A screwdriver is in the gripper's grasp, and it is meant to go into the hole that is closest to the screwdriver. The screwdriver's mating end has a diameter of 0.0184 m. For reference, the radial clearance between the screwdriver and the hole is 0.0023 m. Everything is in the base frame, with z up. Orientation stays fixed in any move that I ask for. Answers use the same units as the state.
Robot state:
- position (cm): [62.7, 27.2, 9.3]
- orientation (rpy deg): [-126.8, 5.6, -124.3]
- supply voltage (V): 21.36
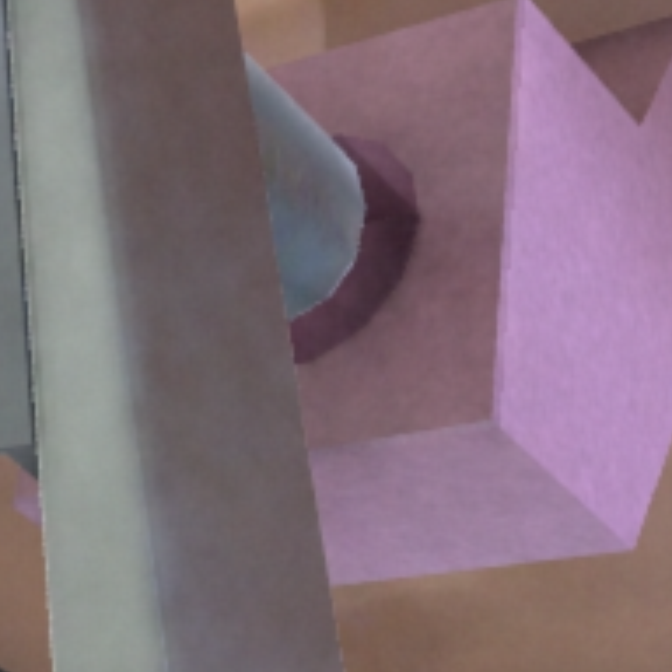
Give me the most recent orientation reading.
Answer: [-126.8, 5.6, -124.3]
